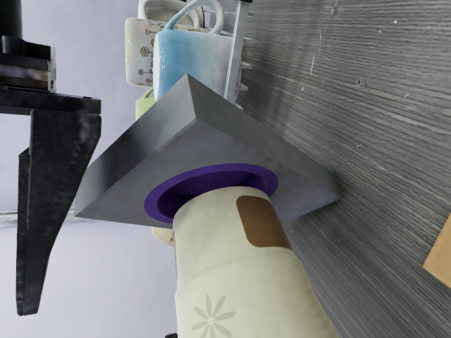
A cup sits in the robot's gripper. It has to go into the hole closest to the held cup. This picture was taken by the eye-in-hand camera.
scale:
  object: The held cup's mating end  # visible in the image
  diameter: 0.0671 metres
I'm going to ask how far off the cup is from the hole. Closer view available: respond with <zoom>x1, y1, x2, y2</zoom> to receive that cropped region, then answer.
<zoom>70, 58, 350, 338</zoom>
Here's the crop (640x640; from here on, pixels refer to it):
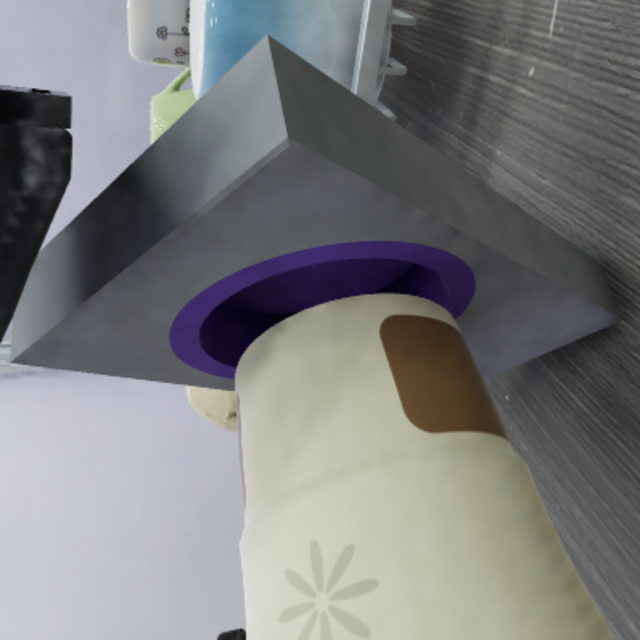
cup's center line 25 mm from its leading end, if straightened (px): (367, 439)
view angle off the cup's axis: 62°
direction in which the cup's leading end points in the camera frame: [-0.21, -0.77, 0.60]
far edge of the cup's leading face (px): (357, 398)
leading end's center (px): (348, 353)
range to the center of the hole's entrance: 17.8 cm
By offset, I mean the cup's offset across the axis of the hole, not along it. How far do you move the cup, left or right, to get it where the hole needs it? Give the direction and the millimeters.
4 mm left
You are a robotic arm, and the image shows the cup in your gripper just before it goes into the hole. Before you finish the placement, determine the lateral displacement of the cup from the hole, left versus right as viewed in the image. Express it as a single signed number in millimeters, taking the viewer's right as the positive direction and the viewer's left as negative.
+4 mm
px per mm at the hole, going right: 3.5
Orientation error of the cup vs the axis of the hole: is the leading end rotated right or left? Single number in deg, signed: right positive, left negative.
-1
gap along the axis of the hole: 8 mm
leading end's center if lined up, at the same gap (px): (332, 348)
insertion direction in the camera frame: [-0.20, -0.85, 0.49]
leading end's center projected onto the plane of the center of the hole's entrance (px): (343, 329)
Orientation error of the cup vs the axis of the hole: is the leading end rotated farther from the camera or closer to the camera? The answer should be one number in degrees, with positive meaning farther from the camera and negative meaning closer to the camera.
8
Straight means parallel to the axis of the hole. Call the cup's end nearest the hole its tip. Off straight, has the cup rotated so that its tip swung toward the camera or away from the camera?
Away from the camera
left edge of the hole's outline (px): (203, 350)
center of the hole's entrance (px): (327, 323)
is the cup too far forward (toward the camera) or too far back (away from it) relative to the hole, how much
too far back, 7 mm
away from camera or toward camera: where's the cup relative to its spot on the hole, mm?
away from camera, 7 mm
